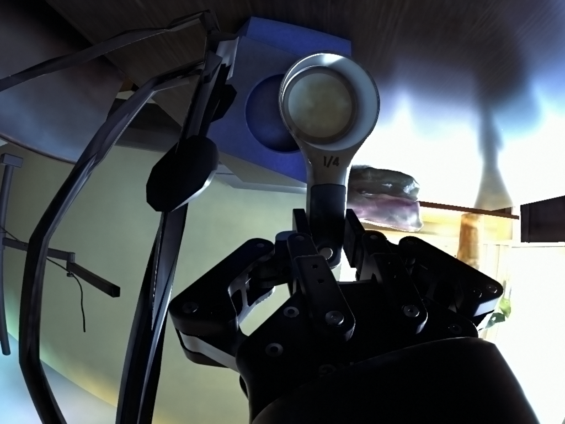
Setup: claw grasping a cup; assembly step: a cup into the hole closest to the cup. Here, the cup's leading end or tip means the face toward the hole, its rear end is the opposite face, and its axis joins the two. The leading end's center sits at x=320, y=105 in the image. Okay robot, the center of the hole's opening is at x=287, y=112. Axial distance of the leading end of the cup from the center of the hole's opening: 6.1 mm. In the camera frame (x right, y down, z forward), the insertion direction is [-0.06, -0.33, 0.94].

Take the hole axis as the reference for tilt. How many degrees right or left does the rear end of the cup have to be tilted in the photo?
4° left.
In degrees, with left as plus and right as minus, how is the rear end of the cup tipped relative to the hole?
-4°
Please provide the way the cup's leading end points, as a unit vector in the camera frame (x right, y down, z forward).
[-0.13, -0.29, 0.95]
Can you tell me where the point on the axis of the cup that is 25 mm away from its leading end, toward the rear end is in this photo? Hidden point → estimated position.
x=332, y=101
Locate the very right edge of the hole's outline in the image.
x=328, y=113
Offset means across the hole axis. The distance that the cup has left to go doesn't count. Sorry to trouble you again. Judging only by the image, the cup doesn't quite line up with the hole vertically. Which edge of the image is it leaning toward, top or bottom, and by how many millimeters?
Top, 4.7 mm
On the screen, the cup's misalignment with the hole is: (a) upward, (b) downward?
(a) upward
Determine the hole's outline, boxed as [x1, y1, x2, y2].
[244, 70, 328, 153]
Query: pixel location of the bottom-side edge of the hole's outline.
x=286, y=153
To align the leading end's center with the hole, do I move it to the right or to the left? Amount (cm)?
left, 2.10 cm
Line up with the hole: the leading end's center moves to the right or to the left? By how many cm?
left, 2.10 cm
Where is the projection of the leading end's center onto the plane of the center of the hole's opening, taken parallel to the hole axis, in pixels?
x=318, y=105
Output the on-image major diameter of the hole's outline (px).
85 px
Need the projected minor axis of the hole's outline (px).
82 px
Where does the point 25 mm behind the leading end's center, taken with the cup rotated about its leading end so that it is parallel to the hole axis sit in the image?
x=329, y=102
